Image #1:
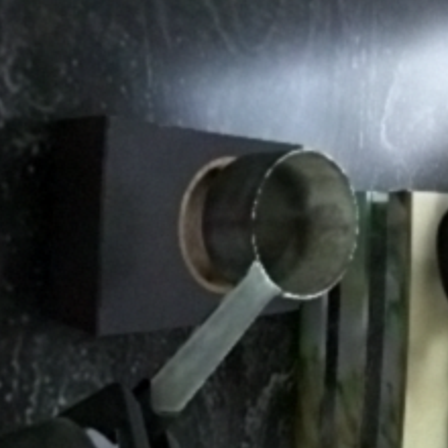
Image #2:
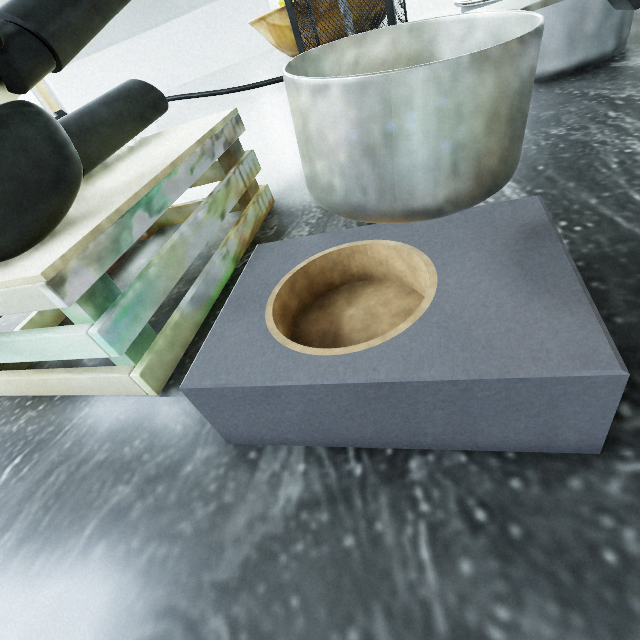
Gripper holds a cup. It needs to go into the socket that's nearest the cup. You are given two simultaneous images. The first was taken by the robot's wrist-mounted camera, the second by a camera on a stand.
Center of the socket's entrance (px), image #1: (231, 225)
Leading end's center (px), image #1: (252, 221)
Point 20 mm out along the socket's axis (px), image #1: (273, 228)
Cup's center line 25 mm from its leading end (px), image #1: (312, 224)
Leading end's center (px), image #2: (405, 178)
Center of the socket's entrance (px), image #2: (346, 289)
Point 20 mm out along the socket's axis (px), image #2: (326, 228)
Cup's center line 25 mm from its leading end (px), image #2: (402, 33)
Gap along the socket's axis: 29.7 mm
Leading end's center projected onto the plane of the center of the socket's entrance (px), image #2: (422, 285)
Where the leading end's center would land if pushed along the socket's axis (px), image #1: (187, 217)

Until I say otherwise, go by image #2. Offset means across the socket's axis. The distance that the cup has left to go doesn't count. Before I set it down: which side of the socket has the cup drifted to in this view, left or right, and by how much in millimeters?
Right, 20.1 millimeters

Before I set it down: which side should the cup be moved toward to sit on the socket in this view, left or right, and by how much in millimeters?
Left, 20.1 millimeters

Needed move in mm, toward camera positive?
-6.8 mm

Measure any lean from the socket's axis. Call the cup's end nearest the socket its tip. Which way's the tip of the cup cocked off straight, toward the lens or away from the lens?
Away

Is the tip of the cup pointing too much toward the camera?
No

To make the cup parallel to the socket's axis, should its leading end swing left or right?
Right
